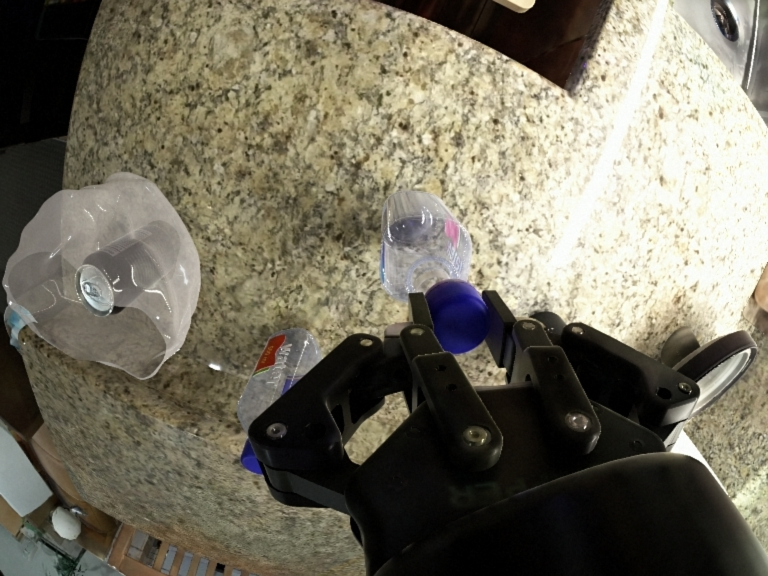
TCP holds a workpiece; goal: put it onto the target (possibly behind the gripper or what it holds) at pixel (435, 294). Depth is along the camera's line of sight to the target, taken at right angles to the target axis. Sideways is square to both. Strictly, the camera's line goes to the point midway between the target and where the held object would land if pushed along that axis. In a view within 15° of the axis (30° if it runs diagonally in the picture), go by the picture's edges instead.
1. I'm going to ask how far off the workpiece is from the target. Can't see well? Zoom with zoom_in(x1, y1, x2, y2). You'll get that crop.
zoom_in(380, 240, 500, 360)
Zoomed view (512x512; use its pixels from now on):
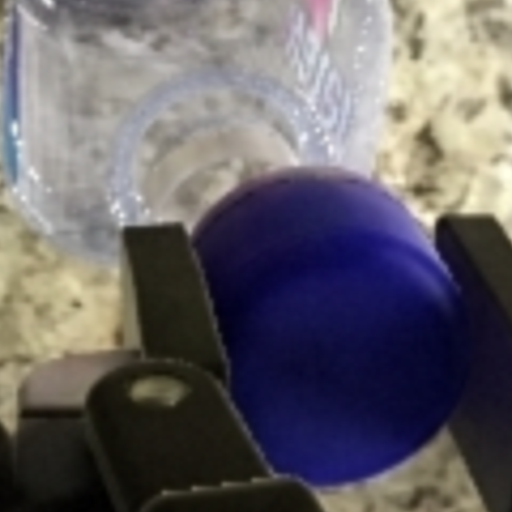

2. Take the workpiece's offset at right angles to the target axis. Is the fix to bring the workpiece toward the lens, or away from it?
Away from the lens, 2.5 mm.

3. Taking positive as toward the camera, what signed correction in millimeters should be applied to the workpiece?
-2.5 mm

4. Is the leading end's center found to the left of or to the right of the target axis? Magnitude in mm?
5.4 mm right

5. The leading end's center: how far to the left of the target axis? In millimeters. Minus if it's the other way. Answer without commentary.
-5.4

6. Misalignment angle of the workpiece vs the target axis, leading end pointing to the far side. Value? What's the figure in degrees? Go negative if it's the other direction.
4
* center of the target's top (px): (238, 234)
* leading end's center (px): (303, 289)
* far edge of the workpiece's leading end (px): (339, 399)
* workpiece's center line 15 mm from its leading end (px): (327, 346)
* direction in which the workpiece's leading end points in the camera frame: [0.00, -0.35, 0.94]
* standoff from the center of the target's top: 23.5 mm
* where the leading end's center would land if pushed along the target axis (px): (271, 204)
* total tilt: 4°
